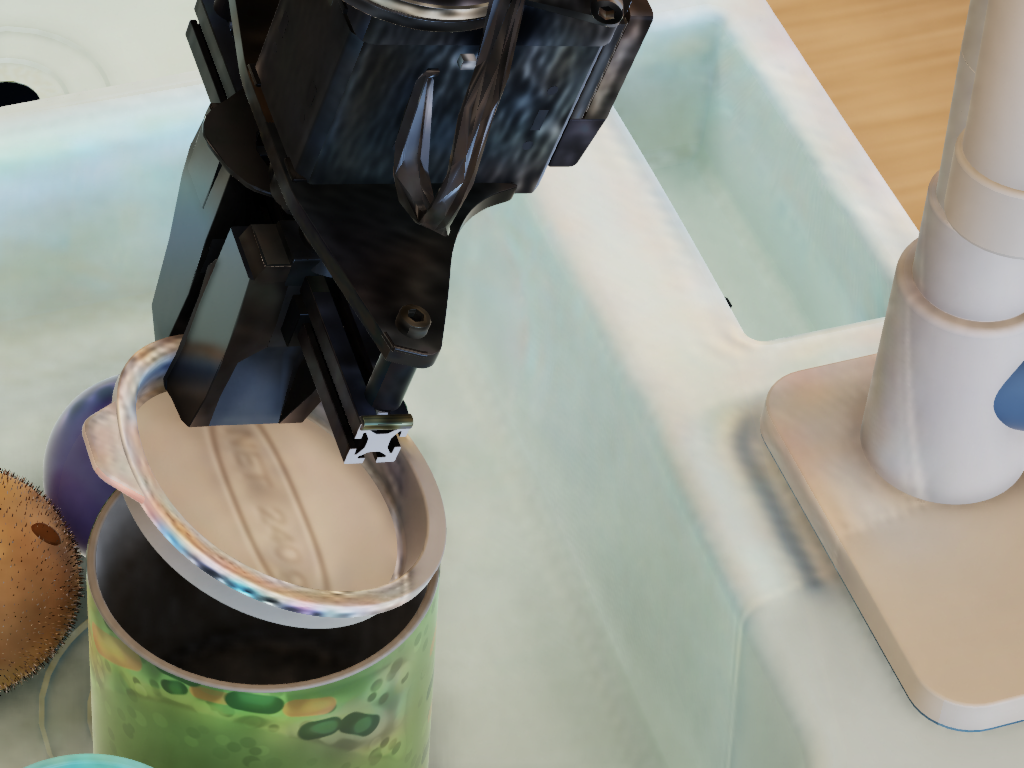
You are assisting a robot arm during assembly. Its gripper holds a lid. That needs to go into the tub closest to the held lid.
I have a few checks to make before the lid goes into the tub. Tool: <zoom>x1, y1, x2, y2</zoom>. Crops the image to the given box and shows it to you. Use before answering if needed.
<zoom>0, 218, 550, 768</zoom>
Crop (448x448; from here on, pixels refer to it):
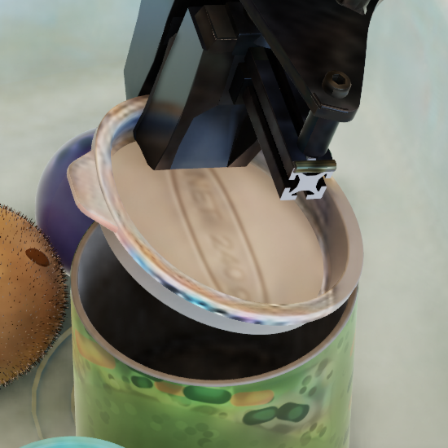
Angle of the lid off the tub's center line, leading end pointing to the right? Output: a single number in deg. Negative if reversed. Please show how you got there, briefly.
Leading end at (209, 233)
10 mm back along its center line: (229, 201)
If it were straight, that would be at (210, 200)
The difference has a component of 19.0 px to the right
At about 4.75 px/mm, that's 19.0 / 4.75 = 4.0 mm
Its back end leans asin(4.0 / 10) = 24° that way, so its leading end points to the left
Answer: -24
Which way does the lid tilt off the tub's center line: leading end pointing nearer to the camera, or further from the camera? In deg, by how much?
nearer, 4°
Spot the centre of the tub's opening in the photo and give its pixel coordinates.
(215, 276)
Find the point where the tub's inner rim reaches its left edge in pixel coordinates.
(77, 274)
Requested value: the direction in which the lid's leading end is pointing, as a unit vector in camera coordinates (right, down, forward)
[-0.45, 0.69, 0.57]
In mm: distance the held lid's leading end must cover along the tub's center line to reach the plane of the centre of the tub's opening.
13.6 mm
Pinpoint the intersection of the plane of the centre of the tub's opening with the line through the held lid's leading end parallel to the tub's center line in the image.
(209, 275)
